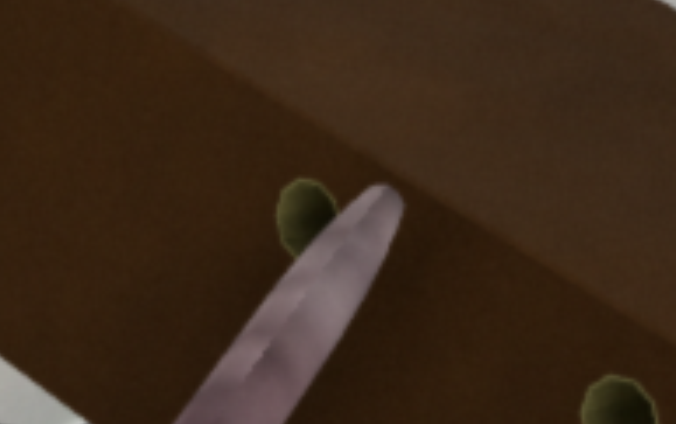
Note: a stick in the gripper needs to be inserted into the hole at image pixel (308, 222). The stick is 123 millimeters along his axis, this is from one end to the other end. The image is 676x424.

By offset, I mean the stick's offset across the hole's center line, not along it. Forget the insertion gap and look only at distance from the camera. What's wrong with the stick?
Too close to the camera.
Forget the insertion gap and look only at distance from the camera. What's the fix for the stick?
Move it away from the camera.
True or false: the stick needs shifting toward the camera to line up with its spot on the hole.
False
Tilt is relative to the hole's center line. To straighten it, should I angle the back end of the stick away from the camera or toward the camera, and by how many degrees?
Away from the camera, 21 degrees
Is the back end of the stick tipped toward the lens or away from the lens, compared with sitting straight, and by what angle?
Toward the lens, 21°
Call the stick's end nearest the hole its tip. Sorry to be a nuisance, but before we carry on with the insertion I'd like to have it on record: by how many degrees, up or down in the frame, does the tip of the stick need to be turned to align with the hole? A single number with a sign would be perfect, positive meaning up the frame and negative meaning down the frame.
-19°
